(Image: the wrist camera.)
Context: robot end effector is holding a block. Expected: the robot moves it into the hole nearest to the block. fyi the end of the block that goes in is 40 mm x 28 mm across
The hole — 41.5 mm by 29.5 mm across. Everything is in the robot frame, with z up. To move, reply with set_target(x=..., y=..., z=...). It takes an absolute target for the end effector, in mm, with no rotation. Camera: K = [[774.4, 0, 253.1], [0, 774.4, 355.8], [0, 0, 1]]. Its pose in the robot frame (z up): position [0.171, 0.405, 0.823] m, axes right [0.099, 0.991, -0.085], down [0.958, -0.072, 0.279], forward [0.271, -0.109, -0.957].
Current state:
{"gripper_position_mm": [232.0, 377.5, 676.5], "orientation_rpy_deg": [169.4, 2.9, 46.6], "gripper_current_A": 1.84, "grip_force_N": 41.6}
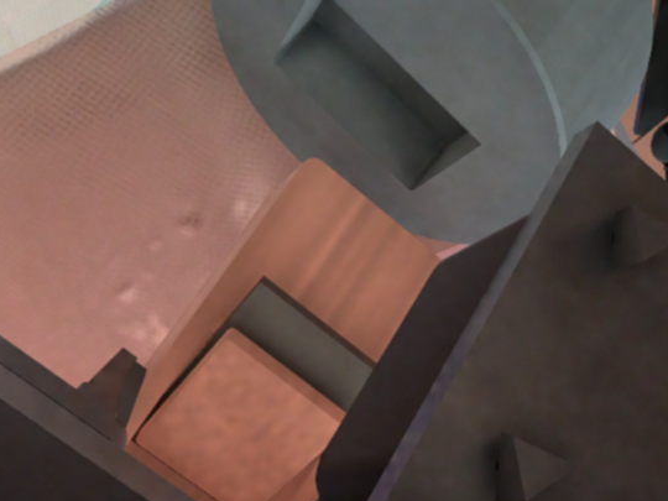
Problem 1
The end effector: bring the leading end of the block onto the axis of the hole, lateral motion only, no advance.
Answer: set_target(x=212.6, y=372.3, z=693.7)
